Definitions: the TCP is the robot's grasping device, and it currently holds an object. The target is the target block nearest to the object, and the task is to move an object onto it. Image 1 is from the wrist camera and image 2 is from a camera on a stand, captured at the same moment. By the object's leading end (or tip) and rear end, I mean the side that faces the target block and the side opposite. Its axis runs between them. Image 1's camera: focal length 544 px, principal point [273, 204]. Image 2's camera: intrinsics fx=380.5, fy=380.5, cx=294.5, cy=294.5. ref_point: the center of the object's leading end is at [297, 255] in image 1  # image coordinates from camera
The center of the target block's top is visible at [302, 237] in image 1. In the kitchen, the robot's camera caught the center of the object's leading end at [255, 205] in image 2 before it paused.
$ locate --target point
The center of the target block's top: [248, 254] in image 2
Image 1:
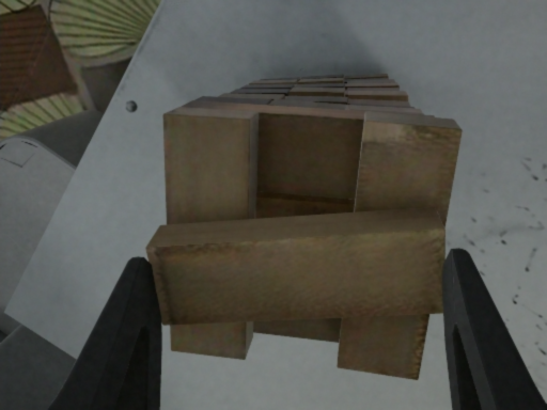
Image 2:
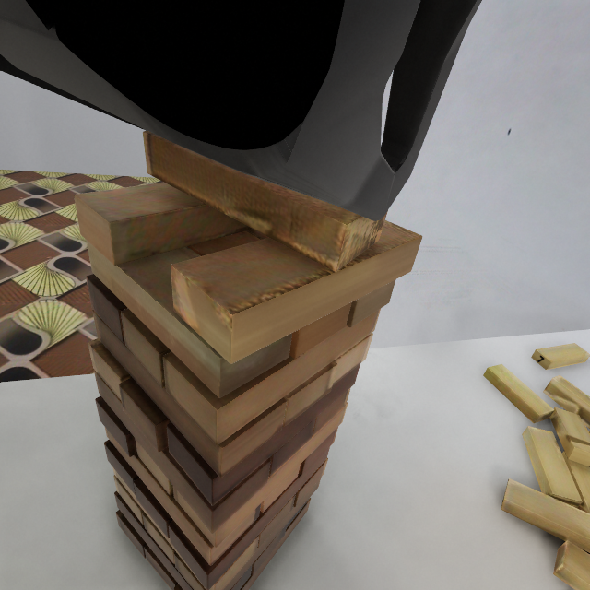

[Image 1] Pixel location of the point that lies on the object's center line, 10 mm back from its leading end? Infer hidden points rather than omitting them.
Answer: [295, 274]
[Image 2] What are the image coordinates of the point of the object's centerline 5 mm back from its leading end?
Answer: [257, 188]
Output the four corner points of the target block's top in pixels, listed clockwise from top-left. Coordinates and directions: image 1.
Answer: [256, 196], [354, 203], [347, 277], [254, 268]
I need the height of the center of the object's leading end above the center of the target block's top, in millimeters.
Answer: 15.5
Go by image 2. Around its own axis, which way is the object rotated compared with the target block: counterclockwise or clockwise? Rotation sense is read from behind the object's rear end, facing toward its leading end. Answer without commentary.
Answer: counterclockwise
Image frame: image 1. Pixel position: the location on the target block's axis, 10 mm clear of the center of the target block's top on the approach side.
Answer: [298, 251]
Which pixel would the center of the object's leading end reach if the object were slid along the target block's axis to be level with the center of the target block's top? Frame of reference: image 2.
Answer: [252, 253]
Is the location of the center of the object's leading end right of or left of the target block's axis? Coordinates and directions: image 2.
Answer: right
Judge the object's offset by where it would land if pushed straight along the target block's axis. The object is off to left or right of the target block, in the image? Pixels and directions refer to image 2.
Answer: Right
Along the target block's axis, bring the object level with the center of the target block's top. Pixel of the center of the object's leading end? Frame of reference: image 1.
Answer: [303, 232]
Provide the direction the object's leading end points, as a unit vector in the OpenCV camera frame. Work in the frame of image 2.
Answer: [-0.14, 0.78, 0.61]
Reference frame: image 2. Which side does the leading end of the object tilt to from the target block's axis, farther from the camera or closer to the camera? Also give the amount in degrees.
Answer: 5° farther
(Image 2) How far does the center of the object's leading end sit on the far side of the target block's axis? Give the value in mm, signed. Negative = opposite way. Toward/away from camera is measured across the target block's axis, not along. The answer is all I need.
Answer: 0.9
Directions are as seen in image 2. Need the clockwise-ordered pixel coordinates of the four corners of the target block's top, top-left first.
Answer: [190, 245], [247, 230], [305, 263], [248, 285]
